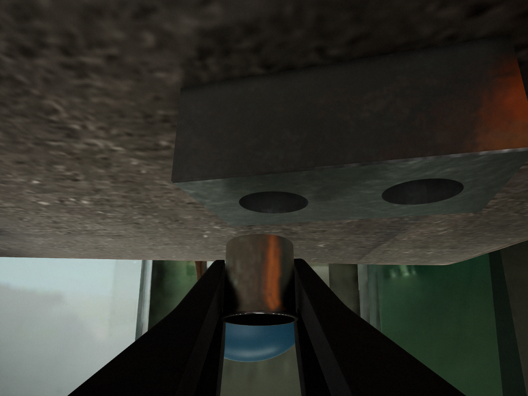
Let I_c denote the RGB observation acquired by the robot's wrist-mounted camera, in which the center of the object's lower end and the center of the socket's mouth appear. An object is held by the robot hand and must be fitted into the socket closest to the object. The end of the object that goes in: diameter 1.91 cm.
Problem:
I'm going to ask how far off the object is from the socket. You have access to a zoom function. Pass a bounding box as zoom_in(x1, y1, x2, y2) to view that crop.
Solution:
zoom_in(170, 150, 400, 380)
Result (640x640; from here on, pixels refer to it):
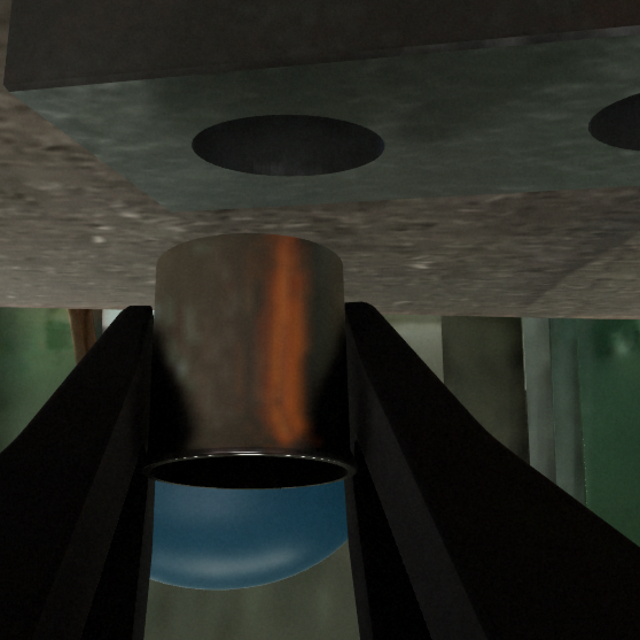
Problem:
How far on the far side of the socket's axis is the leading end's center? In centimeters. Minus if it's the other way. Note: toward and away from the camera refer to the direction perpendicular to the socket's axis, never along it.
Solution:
-0.3
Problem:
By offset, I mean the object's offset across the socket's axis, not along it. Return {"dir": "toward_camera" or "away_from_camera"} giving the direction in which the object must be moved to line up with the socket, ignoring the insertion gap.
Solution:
{"dir": "away_from_camera"}
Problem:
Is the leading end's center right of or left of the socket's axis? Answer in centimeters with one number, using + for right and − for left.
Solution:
-0.4
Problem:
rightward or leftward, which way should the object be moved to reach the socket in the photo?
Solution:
rightward
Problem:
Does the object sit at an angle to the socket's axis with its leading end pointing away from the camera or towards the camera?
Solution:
Away
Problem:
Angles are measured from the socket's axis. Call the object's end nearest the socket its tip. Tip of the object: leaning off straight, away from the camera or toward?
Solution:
Away
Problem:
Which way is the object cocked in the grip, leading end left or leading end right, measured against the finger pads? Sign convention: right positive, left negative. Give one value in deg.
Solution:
1
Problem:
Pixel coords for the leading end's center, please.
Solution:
(249, 266)
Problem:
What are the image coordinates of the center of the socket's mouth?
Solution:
(288, 148)
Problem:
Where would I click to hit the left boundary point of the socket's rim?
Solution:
(191, 146)
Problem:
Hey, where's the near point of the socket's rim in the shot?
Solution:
(290, 114)
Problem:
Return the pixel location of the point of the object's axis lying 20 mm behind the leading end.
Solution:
(249, 469)
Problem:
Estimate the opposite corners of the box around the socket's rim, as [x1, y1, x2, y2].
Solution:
[192, 114, 384, 176]
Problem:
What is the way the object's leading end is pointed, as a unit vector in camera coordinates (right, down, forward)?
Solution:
[0.00, -0.89, 0.45]
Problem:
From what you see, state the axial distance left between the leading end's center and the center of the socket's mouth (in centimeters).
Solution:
1.4 cm
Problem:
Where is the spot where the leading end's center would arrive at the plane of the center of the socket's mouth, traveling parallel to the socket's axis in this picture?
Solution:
(252, 139)
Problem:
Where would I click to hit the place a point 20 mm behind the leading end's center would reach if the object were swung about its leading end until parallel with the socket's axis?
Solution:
(245, 471)
